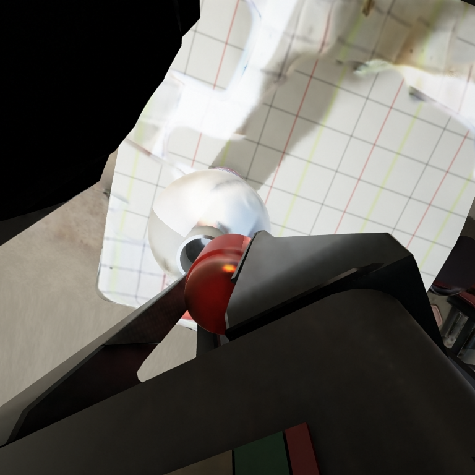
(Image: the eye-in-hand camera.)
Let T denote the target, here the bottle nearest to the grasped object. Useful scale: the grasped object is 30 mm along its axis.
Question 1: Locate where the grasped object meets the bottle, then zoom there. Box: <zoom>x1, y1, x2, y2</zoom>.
<zoom>150, 170, 350, 370</zoom>
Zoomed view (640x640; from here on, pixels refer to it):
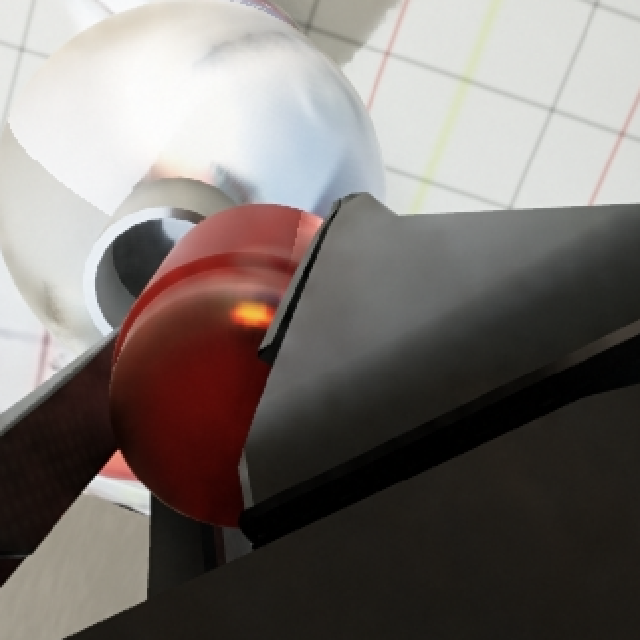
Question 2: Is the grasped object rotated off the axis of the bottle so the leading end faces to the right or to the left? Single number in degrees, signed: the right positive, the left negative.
5.9
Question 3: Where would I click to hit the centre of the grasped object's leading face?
[267, 307]
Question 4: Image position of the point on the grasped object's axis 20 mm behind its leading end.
[248, 375]
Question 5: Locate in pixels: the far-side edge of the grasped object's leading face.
[251, 406]
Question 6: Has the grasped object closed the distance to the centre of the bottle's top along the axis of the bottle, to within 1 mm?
no
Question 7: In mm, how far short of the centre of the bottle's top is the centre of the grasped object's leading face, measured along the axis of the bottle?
6 mm
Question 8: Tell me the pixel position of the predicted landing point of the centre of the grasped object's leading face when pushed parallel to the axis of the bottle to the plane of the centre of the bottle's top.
[267, 289]
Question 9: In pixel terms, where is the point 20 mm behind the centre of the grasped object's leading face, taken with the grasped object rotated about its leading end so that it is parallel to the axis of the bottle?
[268, 379]
